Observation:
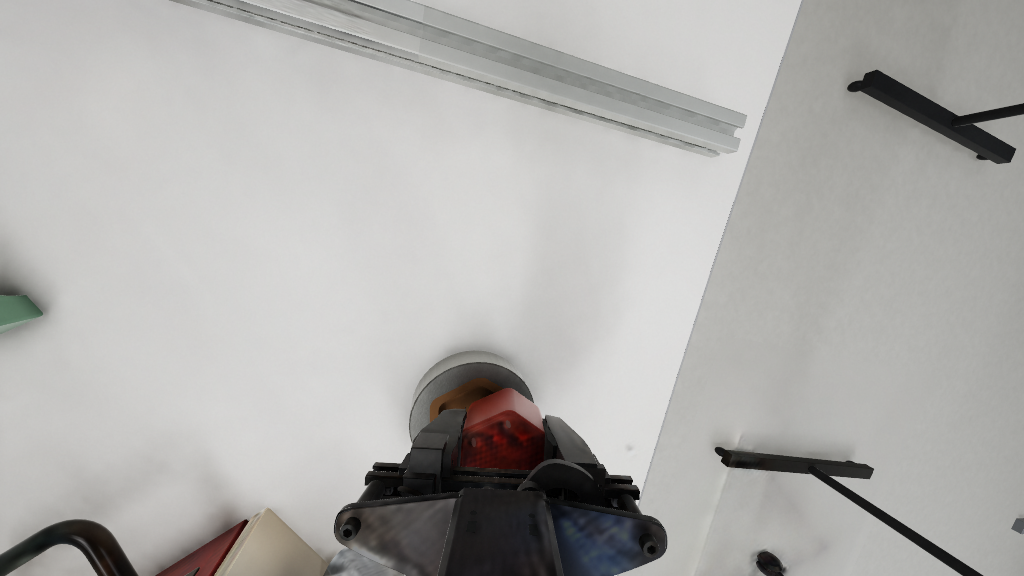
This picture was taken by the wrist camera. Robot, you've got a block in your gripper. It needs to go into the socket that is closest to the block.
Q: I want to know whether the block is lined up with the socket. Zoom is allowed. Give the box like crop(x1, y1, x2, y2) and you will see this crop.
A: crop(400, 330, 610, 540)
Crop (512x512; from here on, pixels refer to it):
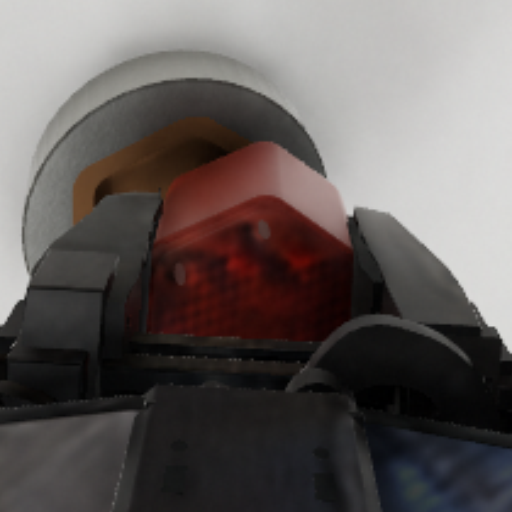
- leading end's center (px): (252, 233)
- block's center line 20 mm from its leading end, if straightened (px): (272, 291)
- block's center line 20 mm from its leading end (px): (252, 270)
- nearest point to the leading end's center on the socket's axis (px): (187, 249)
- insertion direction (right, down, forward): [-0.22, -0.19, 0.96]
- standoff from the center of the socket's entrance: 0.010 m
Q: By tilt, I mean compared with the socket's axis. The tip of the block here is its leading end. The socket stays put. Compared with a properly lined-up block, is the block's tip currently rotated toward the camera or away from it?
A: The tip is rotated 15.7° away from the camera.
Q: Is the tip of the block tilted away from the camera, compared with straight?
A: Yes
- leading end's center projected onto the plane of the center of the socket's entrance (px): (244, 209)
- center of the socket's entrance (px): (182, 224)
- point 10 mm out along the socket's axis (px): (187, 249)
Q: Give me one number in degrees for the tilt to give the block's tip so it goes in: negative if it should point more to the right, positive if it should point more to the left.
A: +8.1°
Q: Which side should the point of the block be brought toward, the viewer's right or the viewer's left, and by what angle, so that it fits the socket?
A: The viewer's left, 8.1°
